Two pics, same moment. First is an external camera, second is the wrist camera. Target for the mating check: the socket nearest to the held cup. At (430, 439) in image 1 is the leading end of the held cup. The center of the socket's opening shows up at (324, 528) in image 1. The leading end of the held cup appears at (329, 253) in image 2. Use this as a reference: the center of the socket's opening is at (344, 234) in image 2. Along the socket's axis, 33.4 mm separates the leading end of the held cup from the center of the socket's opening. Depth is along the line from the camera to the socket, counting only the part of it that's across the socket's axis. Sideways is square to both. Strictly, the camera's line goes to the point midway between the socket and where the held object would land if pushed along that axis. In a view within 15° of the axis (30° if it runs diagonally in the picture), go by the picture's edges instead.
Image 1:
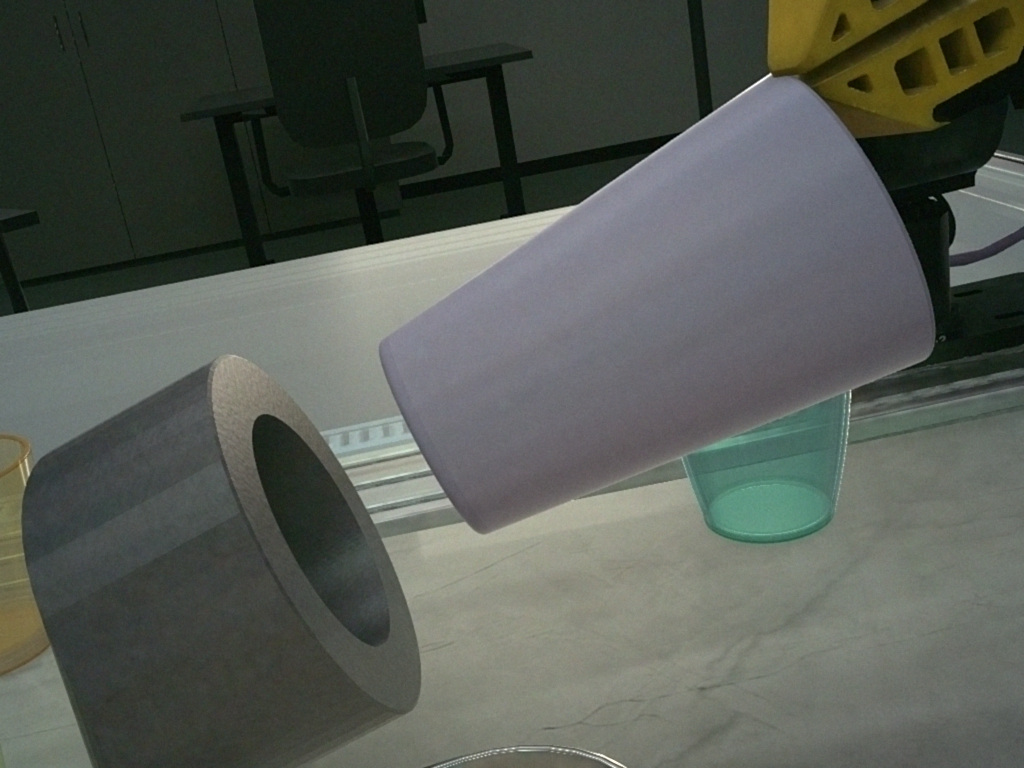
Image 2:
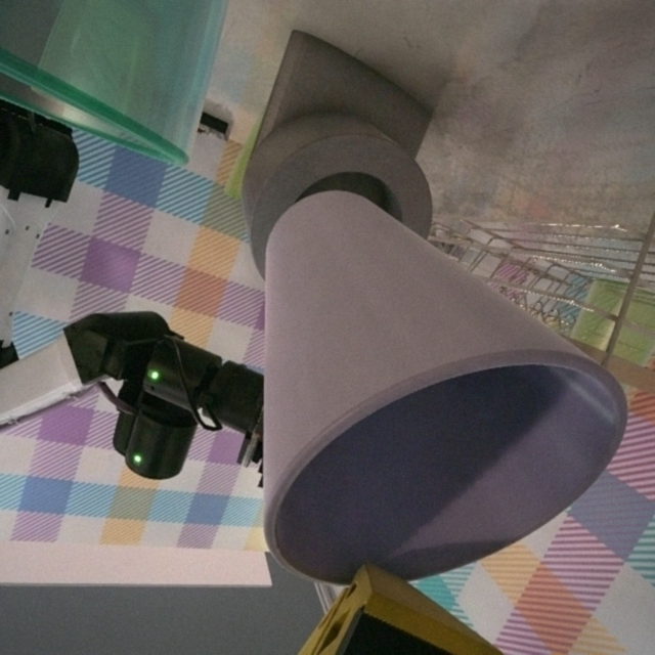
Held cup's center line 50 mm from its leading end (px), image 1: (589, 354)
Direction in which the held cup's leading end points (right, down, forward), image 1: [-0.88, 0.47, 0.04]
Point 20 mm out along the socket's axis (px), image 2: (354, 250)
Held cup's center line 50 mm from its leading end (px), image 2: (358, 311)
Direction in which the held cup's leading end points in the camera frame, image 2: [-0.22, -0.59, 0.78]
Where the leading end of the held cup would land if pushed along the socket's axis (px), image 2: (314, 224)
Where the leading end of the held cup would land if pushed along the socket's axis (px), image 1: (325, 495)
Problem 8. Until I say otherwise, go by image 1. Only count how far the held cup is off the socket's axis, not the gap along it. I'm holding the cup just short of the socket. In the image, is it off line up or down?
up
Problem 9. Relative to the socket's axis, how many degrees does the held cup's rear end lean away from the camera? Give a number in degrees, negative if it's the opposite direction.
2
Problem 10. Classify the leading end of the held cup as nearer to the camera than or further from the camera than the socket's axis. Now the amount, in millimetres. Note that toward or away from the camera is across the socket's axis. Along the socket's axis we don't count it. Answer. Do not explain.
Further, 17.0 mm
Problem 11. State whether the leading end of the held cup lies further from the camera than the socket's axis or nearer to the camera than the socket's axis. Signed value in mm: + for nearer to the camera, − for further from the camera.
-17.0
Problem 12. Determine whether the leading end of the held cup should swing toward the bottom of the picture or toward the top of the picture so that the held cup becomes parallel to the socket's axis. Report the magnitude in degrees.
0°
